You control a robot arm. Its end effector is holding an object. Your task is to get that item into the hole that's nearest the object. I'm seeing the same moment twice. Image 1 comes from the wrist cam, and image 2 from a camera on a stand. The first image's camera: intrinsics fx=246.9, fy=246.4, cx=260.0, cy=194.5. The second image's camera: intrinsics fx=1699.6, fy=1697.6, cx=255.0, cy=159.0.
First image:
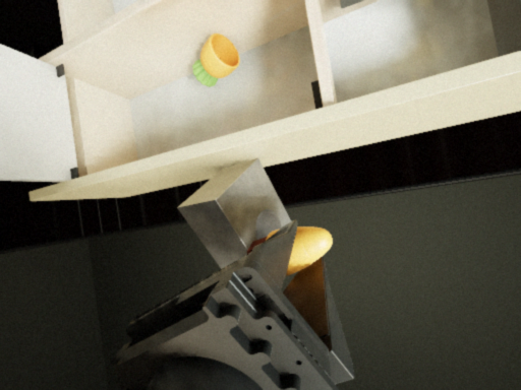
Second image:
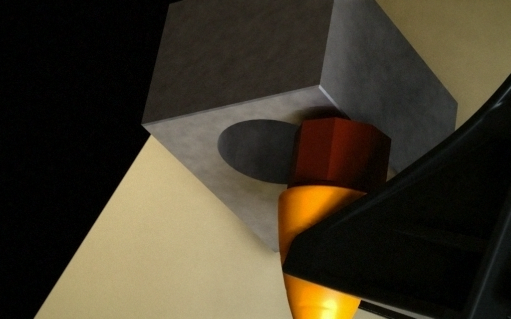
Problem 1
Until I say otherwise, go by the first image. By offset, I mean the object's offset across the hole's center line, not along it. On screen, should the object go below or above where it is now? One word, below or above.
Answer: above
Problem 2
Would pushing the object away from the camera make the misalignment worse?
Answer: No
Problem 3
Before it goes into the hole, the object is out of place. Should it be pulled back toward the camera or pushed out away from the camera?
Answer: Pushed out
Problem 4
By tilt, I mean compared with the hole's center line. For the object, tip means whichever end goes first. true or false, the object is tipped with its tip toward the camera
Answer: false
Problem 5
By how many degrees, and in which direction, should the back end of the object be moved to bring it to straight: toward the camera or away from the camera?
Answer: 4°, away from the camera
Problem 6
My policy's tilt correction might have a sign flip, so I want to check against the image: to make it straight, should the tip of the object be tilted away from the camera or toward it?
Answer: The tip should be tilted toward the camera.
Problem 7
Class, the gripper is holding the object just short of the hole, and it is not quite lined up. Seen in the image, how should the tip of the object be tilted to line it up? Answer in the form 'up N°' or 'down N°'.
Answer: up 13°
